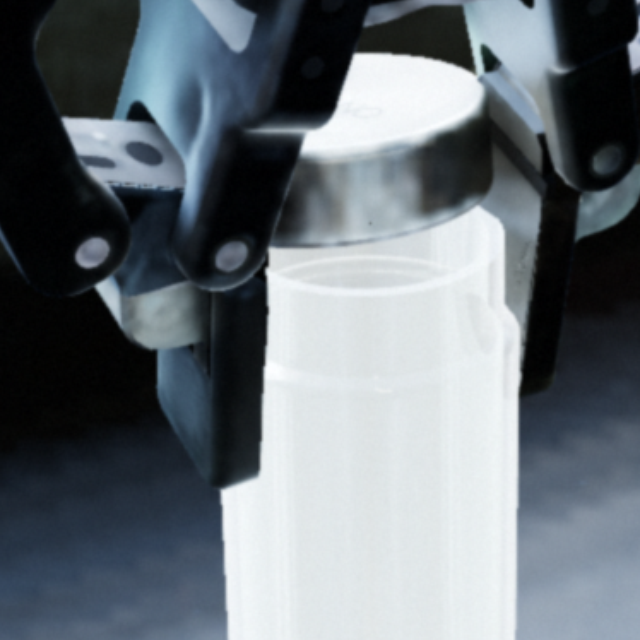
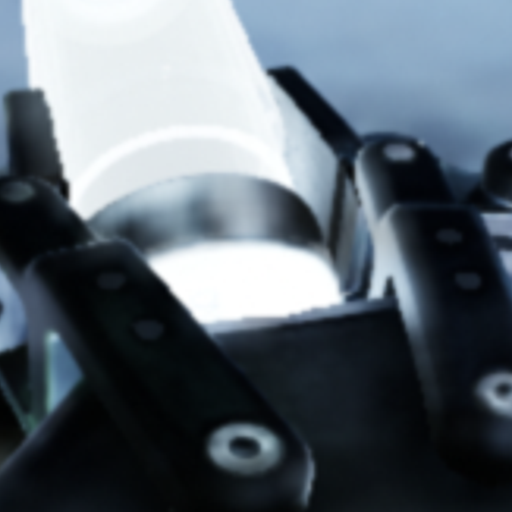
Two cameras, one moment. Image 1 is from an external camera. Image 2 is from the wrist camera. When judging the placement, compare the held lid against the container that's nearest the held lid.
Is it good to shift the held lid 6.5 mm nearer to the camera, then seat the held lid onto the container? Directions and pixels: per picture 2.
Not yet. Swing the held lid's back end 6 degrees nearer to the camera, pivoting on its leading end. Then make that move, and slide it straight on.
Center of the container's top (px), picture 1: x=365, y=234
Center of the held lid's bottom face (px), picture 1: x=335, y=192
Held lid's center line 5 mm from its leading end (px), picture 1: x=332, y=158
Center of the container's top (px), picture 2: x=177, y=219
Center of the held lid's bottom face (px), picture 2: x=186, y=265
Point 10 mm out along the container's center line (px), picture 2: x=187, y=265
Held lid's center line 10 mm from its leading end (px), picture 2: x=198, y=315
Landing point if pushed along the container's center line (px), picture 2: x=182, y=246
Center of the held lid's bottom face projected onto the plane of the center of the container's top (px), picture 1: x=335, y=219
